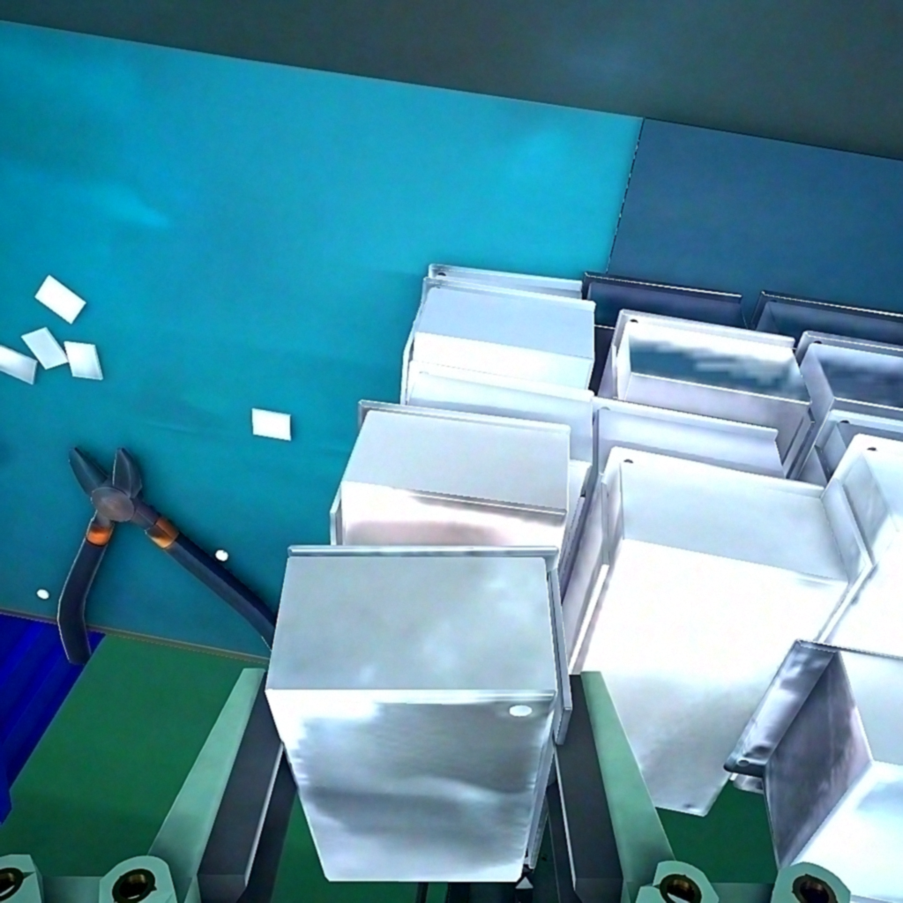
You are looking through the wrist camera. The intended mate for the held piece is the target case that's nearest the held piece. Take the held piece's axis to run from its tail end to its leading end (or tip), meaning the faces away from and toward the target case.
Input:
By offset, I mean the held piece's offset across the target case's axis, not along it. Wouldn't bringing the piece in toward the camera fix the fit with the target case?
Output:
No

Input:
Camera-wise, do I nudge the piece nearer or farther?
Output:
farther

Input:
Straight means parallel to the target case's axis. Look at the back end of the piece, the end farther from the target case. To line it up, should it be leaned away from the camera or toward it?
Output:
Toward it

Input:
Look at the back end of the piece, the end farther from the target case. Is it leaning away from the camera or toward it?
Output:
Away

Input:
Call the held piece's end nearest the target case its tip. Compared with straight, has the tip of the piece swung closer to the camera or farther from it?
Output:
closer

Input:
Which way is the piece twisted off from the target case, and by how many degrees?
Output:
Counterclockwise, 2°

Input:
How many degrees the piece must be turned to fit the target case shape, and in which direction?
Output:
2° clockwise

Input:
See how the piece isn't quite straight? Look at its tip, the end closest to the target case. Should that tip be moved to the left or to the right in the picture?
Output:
Right

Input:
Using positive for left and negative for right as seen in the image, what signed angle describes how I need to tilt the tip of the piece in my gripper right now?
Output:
-9°
